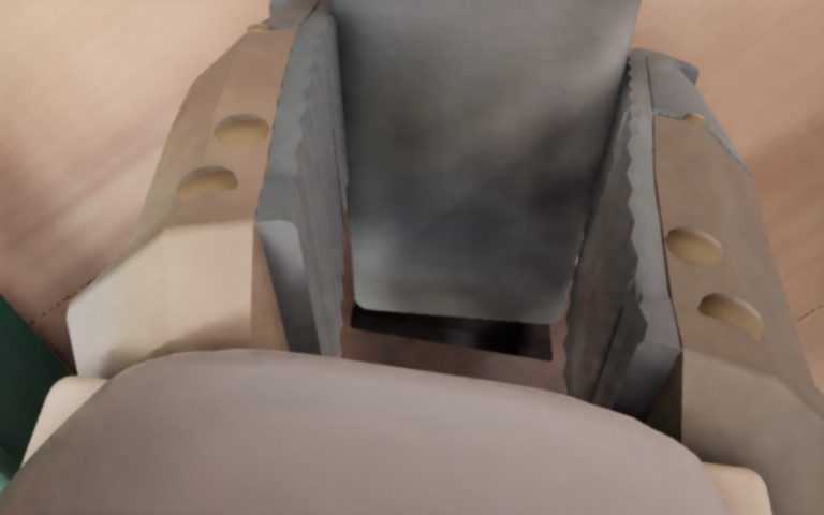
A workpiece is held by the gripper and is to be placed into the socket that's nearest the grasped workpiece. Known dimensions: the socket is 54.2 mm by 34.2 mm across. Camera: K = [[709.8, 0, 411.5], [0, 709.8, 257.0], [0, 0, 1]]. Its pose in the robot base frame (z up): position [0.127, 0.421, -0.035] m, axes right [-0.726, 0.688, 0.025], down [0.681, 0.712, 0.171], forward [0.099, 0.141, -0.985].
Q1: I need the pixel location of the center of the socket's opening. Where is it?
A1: [453, 299]
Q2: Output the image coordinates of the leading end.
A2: [459, 272]
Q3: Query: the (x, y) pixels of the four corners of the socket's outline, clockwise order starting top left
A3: [364, 244], [543, 275], [553, 362], [348, 327]
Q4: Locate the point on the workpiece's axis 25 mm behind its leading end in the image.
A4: [465, 204]
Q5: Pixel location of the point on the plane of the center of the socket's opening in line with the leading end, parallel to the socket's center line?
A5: [454, 292]
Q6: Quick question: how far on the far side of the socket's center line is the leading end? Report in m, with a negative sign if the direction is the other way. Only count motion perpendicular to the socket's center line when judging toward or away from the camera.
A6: 0.0031
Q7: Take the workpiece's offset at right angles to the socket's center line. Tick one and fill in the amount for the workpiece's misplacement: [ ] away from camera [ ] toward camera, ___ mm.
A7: Away from camera, 3.1 mm
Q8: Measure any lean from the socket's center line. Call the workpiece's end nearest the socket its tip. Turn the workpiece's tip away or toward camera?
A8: toward
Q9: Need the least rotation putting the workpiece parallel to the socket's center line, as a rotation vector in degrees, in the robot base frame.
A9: [0, -8, -8]
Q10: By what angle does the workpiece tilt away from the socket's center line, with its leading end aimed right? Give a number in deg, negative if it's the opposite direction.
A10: 8
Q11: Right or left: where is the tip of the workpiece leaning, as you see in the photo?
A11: right
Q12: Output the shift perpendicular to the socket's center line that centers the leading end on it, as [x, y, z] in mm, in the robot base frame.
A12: [1.4, 0.8, 2.7]
